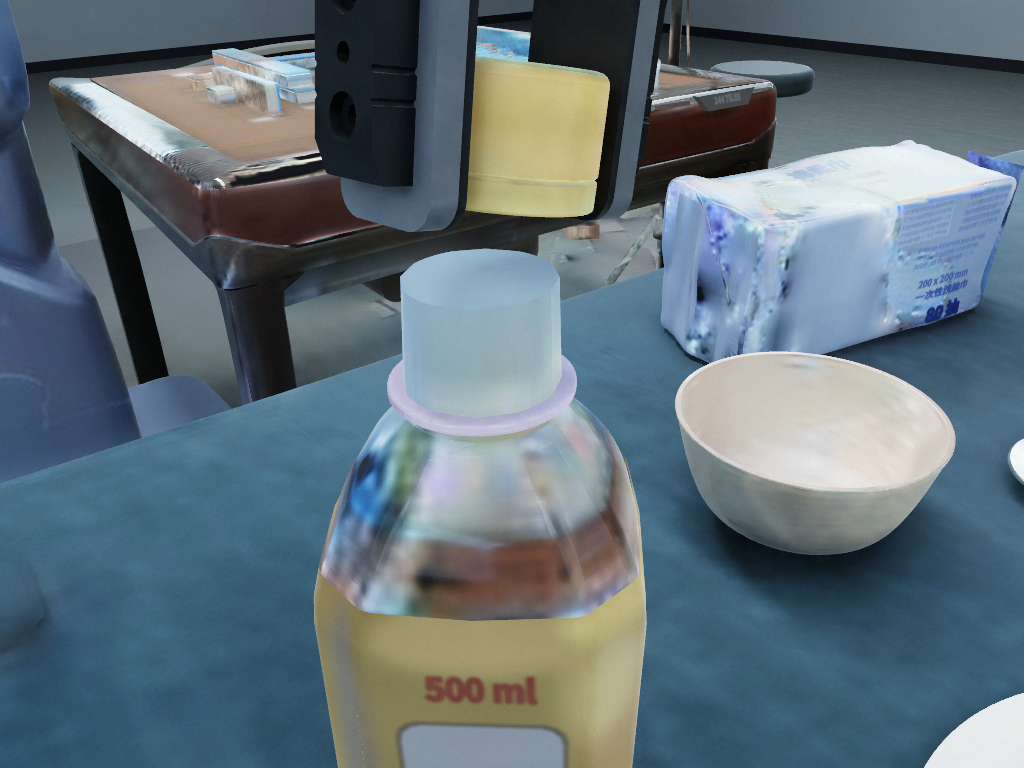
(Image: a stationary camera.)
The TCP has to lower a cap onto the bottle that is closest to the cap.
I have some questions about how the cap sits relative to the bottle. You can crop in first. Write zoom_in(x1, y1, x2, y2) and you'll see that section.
zoom_in(220, 0, 660, 440)
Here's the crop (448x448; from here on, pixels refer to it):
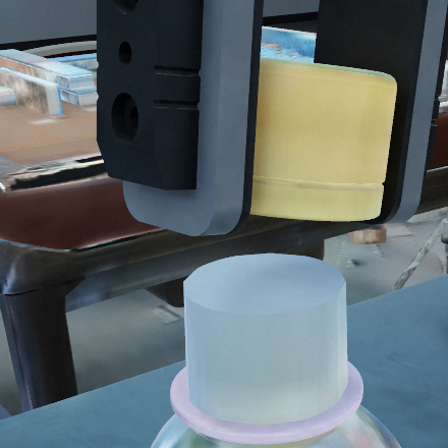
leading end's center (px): [280, 204]
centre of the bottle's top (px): [263, 281]
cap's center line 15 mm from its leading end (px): [289, 105]
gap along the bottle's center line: 12 mm
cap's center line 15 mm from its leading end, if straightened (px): [277, 107]
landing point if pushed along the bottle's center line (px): [282, 277]

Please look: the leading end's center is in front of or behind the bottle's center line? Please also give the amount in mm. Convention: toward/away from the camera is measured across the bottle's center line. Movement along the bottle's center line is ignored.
behind, 2 mm

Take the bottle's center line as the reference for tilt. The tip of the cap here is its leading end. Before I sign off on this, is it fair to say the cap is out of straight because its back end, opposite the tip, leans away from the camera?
Yes

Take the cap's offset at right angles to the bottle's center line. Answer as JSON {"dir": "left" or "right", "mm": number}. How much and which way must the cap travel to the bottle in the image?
{"dir": "left", "mm": 3}

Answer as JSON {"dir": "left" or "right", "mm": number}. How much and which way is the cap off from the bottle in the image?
{"dir": "right", "mm": 3}

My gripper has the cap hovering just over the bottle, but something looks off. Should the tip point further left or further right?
Further right.

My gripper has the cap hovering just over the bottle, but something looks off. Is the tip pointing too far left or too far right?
Too far left.
